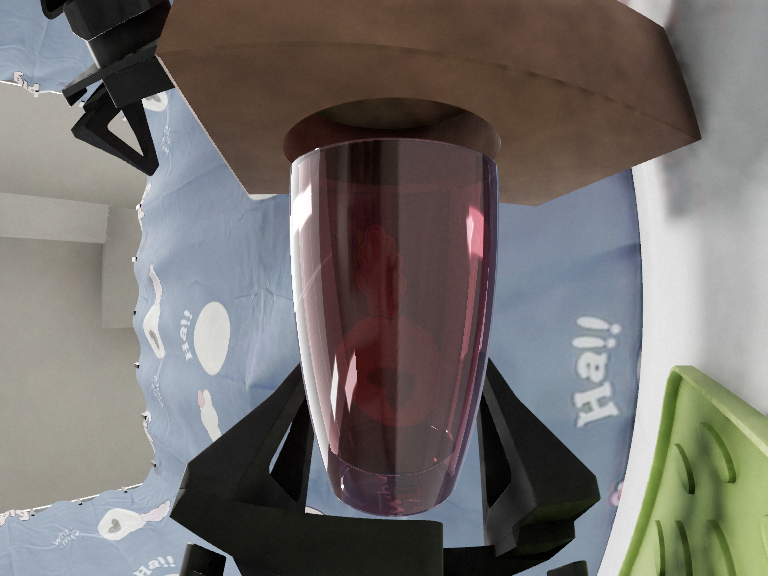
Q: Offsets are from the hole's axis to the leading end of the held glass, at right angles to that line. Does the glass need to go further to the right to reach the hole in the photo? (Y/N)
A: N
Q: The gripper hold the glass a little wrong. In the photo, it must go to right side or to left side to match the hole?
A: Left side
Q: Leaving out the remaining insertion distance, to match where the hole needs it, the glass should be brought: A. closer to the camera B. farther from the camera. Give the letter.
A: A
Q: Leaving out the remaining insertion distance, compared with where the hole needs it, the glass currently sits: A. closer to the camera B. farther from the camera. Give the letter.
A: B
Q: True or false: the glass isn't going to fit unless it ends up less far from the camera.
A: True
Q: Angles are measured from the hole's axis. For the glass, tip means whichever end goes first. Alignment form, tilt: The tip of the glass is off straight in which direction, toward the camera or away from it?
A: The tip is off straight by 5° toward the camera.
